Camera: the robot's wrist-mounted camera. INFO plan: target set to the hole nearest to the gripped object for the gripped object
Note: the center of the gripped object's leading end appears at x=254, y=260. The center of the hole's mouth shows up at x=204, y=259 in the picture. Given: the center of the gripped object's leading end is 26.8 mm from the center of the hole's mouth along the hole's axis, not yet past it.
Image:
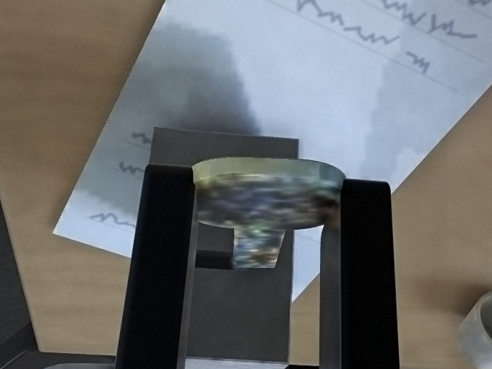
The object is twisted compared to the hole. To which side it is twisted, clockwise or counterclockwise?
Counterclockwise
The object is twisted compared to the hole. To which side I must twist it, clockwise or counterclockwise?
Clockwise
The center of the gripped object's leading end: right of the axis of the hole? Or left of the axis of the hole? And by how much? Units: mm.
right, 11 mm
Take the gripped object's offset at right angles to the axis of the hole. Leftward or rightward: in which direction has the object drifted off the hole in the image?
Rightward
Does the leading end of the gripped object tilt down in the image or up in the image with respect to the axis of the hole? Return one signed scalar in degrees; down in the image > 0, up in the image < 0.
0
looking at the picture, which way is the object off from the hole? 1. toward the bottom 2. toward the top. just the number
1
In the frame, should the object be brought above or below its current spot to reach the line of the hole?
Above
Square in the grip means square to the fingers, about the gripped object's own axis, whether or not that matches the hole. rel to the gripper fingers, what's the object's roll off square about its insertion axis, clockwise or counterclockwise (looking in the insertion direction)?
counterclockwise
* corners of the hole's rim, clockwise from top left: x=161, y=247, x=249, y=253, x=248, y=271, x=159, y=265
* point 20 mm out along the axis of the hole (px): x=203, y=237
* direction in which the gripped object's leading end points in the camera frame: [-0.09, 0.40, 0.91]
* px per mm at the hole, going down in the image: 4.1
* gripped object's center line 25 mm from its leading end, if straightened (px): x=261, y=226
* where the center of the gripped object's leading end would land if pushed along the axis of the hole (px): x=248, y=285
